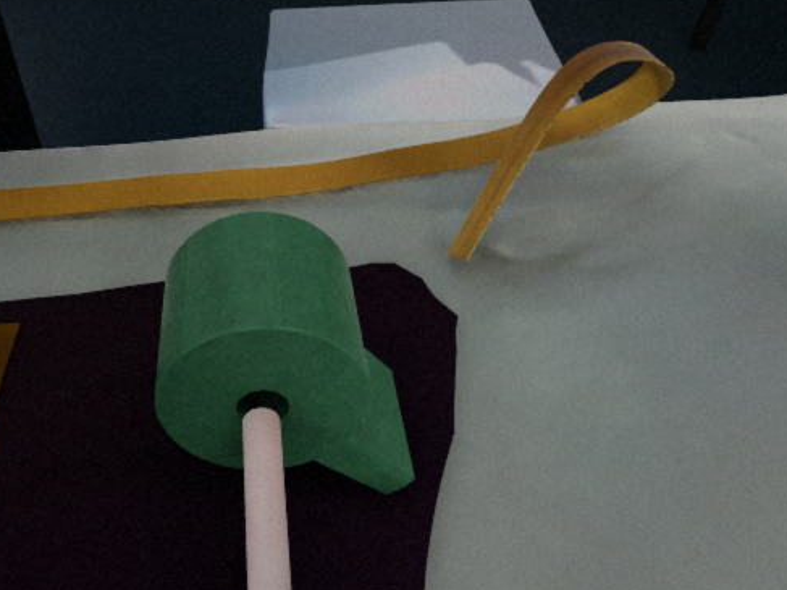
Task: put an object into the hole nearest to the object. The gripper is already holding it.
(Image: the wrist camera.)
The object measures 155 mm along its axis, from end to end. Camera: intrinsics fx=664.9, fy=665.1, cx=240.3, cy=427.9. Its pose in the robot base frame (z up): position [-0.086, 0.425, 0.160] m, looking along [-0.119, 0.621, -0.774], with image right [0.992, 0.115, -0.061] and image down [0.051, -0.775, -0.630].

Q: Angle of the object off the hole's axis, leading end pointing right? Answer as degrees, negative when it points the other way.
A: 0
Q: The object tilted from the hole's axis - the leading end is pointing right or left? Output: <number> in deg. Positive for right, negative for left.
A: 0
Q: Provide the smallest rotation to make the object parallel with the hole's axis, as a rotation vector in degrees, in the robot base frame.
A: [-6, -1, 0]
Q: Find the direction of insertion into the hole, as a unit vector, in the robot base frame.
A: [-0.13, 0.99, 0.00]
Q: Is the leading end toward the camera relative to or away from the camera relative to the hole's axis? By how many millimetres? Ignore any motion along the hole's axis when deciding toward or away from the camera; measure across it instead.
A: 0 mm
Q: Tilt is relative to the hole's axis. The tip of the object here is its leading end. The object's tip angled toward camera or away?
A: toward
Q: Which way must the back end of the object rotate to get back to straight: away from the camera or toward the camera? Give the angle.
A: Toward the camera, 7°
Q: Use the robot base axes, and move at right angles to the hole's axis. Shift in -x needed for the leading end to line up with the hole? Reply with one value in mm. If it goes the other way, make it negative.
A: 0
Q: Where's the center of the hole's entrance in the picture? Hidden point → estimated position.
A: [262, 408]
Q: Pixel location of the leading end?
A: [261, 416]
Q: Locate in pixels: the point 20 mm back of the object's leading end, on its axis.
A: [264, 494]
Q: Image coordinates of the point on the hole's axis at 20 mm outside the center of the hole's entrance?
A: [266, 479]
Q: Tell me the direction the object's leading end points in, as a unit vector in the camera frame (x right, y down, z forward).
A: [-0.02, -0.84, 0.54]
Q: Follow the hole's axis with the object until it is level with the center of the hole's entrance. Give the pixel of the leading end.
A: [260, 408]
